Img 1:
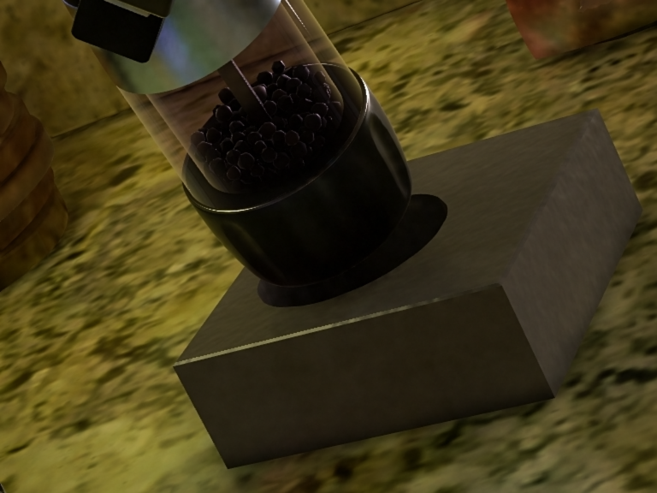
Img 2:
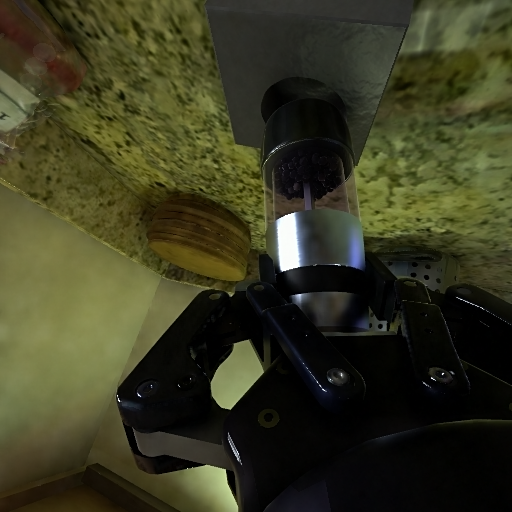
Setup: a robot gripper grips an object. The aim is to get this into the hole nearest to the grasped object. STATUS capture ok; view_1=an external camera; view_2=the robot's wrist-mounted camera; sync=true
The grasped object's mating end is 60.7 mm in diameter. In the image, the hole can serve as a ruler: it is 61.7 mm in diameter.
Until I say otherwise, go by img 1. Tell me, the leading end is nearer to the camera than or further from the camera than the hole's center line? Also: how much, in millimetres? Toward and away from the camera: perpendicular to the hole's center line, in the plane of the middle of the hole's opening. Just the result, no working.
3.1 mm nearer
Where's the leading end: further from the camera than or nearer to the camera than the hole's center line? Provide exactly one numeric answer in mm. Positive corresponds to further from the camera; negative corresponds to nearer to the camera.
-3.1
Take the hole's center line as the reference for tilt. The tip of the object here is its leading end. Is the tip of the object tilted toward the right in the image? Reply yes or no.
yes
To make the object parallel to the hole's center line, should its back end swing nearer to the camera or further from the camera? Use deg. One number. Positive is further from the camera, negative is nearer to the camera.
16
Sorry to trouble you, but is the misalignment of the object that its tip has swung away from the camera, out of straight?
Yes
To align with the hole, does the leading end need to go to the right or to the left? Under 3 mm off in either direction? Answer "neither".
neither
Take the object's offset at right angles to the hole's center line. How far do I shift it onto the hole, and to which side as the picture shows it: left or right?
1.7 mm to the right
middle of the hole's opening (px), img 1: (351, 249)
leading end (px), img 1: (331, 220)
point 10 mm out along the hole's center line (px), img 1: (337, 220)
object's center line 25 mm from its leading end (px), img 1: (290, 161)
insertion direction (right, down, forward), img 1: [0.42, 0.84, 0.34]
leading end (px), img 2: (303, 130)
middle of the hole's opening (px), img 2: (302, 116)
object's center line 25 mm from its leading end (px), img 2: (305, 159)
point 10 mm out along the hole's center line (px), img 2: (299, 127)
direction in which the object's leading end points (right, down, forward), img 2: [0.00, -0.92, 0.38]
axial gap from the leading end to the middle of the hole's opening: 12.0 mm
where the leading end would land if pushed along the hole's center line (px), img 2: (307, 117)
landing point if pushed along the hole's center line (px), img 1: (348, 255)
